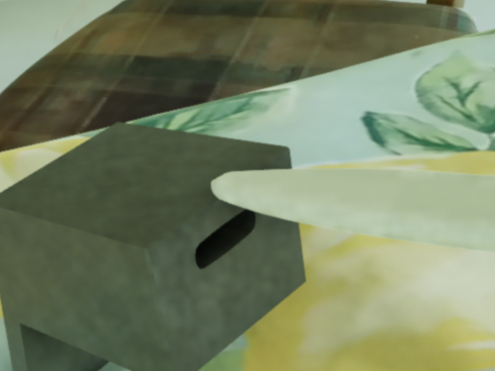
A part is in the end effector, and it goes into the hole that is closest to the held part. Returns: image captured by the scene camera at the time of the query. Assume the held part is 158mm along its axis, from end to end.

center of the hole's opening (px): (226, 237)
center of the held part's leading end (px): (213, 184)
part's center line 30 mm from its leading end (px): (447, 209)
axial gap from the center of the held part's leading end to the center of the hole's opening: 0.1 cm
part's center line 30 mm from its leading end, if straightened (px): (435, 227)
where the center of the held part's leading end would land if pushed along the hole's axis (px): (206, 182)
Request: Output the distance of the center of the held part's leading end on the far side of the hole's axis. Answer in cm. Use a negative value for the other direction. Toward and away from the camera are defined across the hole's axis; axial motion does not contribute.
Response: -0.7
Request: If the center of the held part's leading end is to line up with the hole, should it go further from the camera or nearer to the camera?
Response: further
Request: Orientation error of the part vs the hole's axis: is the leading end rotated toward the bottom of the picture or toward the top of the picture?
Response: down
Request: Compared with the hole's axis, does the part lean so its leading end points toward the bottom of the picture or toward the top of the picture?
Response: down
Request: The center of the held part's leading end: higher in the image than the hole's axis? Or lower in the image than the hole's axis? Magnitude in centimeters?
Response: higher, 0.7 cm
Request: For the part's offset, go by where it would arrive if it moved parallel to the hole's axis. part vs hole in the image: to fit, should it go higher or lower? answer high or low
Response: low
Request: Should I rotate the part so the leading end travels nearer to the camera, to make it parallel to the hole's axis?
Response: no
